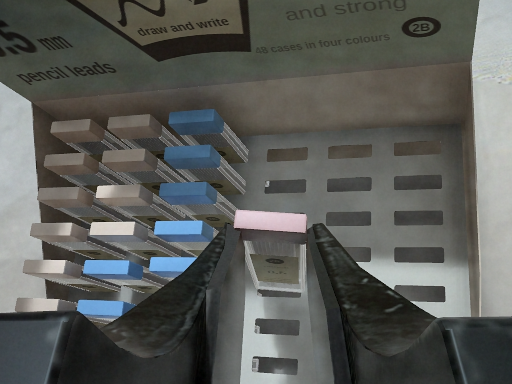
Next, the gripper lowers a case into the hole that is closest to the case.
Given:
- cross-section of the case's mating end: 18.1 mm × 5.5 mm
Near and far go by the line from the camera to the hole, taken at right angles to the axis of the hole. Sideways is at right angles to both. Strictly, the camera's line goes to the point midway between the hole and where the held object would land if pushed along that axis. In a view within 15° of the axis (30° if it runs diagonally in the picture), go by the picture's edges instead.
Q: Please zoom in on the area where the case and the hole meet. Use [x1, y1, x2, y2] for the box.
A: [150, 190, 340, 380]
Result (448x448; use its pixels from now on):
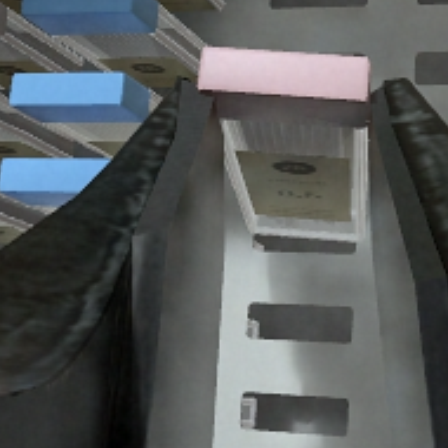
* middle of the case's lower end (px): (307, 222)
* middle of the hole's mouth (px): (304, 235)
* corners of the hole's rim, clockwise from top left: (254, 215), (358, 218), (356, 255), (251, 251)
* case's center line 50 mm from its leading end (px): (293, 134)
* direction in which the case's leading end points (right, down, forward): [0.07, 0.37, 0.93]
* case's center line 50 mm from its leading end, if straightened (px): (201, 155)
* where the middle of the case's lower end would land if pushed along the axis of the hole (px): (322, 231)
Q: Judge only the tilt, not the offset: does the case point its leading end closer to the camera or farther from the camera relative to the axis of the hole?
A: farther
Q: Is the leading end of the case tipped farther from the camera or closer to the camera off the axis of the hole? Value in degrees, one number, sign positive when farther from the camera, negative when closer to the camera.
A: 10
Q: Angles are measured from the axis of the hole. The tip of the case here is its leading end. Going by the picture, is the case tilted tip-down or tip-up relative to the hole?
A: tip-down
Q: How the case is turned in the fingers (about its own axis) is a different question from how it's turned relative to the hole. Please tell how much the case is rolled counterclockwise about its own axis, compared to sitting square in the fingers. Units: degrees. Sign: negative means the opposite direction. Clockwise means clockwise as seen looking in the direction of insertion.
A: -6
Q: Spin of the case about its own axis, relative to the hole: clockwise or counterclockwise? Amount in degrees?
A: clockwise, 1°
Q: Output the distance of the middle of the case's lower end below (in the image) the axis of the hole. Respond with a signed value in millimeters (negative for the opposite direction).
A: -2.0
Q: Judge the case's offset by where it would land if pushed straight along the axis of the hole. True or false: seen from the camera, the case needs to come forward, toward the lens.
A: False
